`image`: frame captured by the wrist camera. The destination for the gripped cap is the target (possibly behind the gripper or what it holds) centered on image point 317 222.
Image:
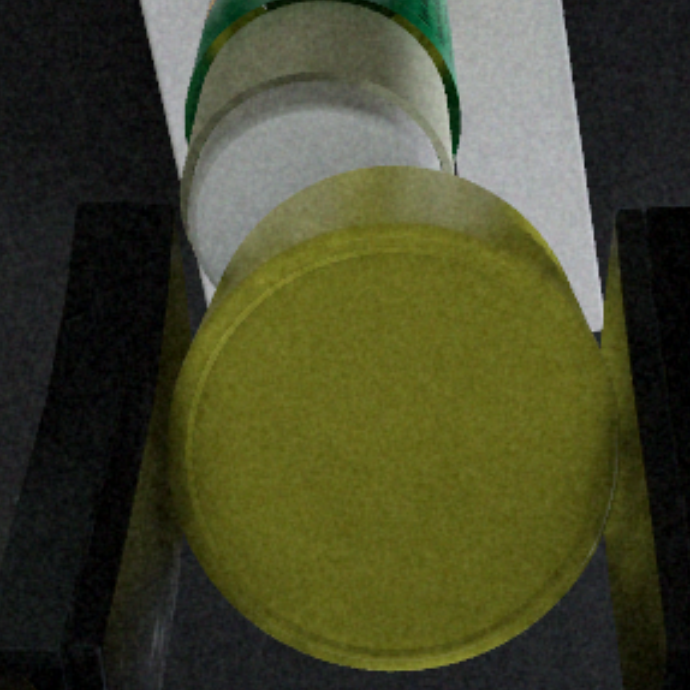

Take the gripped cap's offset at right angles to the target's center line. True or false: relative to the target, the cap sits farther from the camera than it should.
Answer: False

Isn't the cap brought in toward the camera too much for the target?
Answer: Yes

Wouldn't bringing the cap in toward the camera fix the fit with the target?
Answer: No

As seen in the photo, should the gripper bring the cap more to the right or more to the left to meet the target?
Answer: It should bring it more to the left.

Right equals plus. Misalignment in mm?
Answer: 7.0 mm

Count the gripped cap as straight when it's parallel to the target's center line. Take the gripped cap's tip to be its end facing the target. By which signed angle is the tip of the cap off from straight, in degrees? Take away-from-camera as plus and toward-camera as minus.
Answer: +17°

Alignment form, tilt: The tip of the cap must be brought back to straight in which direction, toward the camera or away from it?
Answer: The tip must be brought back 17° toward the camera.
